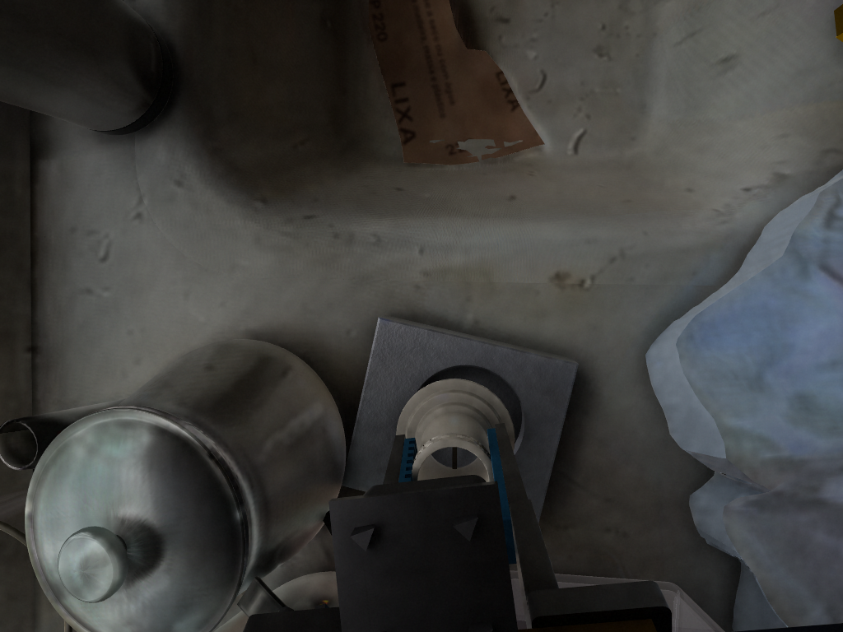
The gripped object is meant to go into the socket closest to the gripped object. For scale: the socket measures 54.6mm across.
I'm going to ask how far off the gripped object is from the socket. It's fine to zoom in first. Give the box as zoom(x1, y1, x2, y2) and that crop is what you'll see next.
zoom(380, 300, 590, 510)
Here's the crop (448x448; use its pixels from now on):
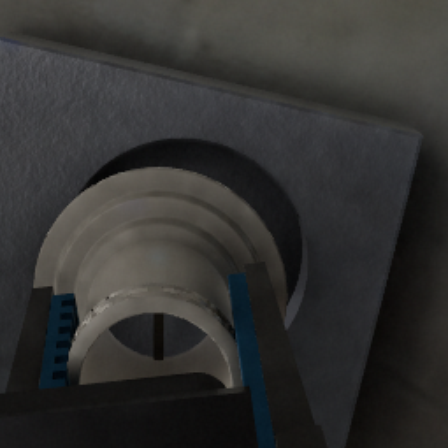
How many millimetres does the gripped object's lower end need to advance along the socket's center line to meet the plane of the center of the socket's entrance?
Unclear when looking along the axis: about 15 to 42 mm. A side view would help.
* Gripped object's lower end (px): (159, 291)
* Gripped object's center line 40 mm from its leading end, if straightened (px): (154, 362)
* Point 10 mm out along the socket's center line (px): (182, 273)
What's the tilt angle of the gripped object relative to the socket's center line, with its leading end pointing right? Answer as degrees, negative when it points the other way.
0
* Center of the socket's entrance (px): (182, 260)
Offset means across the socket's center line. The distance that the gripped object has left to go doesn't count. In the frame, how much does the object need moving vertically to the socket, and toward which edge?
0.6 mm, toward the top edge
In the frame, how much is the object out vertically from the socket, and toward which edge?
0.6 mm, toward the bottom edge
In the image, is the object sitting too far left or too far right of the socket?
Left
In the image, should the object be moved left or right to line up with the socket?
Right
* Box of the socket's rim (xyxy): [60, 138, 307, 382]
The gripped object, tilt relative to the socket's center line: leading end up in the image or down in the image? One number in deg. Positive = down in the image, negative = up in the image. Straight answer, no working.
+1
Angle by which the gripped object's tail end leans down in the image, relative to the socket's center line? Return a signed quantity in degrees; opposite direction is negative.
-1
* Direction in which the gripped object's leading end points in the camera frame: [0.08, -0.04, 1.00]
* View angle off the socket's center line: 15 deg
